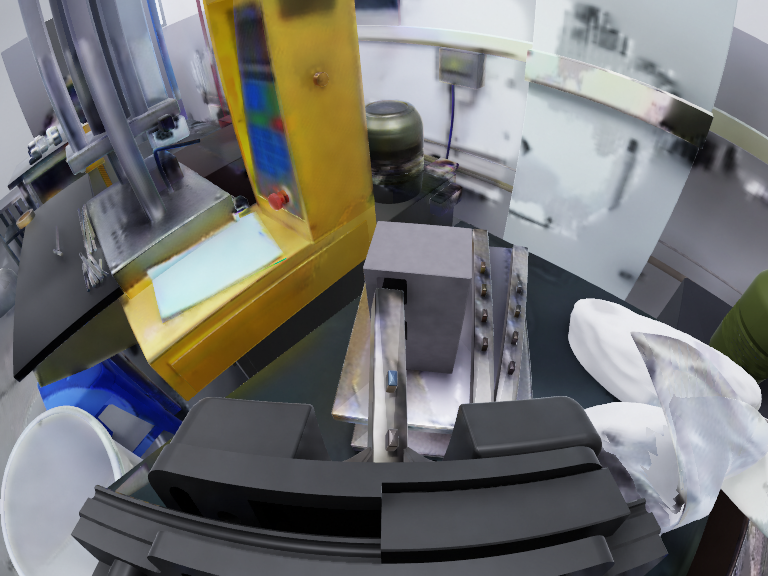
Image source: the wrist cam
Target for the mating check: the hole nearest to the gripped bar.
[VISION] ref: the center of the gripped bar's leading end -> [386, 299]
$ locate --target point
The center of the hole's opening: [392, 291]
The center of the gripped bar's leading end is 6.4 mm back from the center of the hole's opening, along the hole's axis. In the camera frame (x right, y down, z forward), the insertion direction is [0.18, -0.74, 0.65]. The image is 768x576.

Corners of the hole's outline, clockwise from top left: [376, 276], [406, 279], [407, 305], [378, 302]
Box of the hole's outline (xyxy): [376, 276, 407, 305]
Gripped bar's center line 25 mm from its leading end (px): [386, 335]
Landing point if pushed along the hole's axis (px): [388, 291]
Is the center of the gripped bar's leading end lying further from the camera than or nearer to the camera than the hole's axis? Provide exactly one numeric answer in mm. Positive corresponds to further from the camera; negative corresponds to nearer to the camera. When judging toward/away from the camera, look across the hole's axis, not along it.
0.6
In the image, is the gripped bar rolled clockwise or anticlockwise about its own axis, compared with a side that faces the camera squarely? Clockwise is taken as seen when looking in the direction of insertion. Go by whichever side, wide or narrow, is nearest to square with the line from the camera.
Clockwise
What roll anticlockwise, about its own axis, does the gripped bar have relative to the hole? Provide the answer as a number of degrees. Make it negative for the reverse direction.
-11
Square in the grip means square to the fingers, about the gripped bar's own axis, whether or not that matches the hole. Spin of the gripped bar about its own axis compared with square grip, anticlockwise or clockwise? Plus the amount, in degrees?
9° clockwise
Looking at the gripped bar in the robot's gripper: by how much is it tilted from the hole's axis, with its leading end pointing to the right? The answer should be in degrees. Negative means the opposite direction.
-10
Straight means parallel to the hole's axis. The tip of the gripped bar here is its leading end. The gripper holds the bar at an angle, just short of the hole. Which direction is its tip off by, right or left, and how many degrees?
Left, 10 degrees
